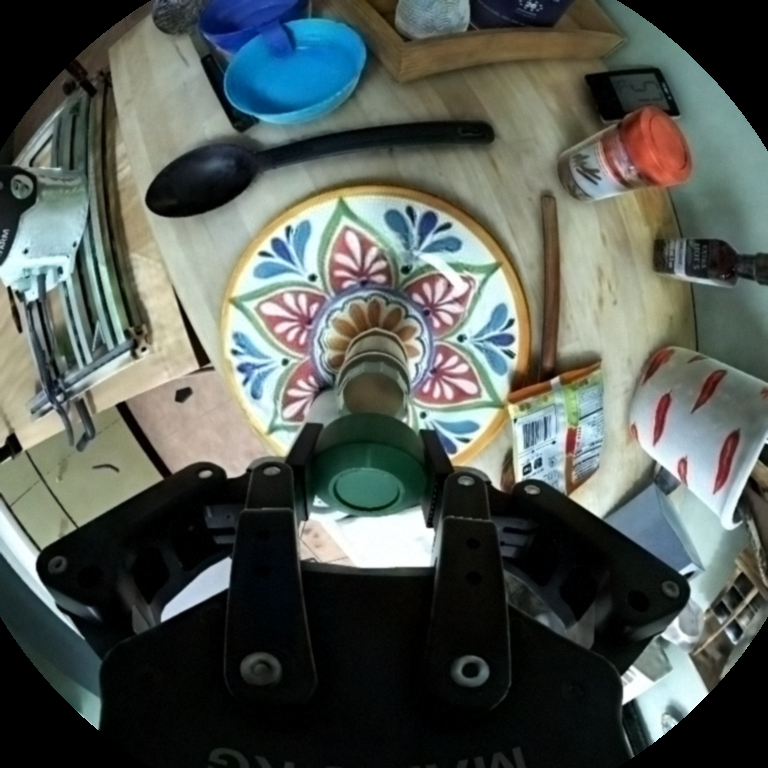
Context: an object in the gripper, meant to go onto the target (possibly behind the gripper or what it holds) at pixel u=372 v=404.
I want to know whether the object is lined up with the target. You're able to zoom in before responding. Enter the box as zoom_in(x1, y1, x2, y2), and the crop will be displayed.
zoom_in(290, 330, 510, 550)
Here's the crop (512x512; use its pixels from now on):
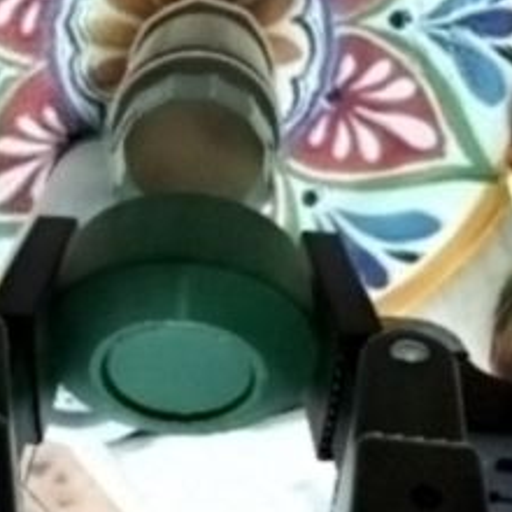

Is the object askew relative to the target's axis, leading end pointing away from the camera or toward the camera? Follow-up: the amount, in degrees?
13° toward

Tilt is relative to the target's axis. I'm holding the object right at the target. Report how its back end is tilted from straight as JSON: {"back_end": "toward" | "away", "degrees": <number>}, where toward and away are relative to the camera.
{"back_end": "away", "degrees": 13}

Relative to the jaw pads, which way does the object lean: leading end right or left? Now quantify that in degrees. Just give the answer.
2° right

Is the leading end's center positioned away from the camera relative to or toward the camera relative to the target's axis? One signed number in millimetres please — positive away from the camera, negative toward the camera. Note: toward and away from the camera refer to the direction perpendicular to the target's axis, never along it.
5.3

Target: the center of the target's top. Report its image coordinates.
(192, 172)

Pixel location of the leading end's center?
(184, 288)

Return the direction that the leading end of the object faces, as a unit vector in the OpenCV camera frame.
[0.02, -0.53, 0.85]

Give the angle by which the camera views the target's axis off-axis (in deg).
23

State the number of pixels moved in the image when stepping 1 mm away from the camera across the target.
4.5
